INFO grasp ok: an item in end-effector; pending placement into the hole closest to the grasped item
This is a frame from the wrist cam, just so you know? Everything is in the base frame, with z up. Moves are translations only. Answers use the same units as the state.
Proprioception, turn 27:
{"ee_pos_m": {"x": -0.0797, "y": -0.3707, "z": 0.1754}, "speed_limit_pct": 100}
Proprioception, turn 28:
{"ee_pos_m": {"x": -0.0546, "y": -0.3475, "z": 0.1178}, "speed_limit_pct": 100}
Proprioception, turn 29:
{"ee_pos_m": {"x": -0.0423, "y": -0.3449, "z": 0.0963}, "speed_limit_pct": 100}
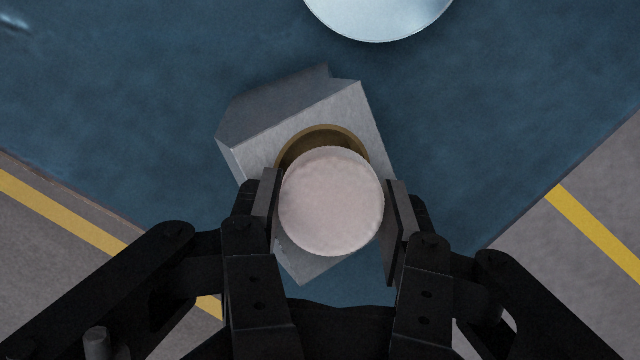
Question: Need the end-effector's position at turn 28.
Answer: {"x": -0.0546, "y": -0.3475, "z": 0.1178}
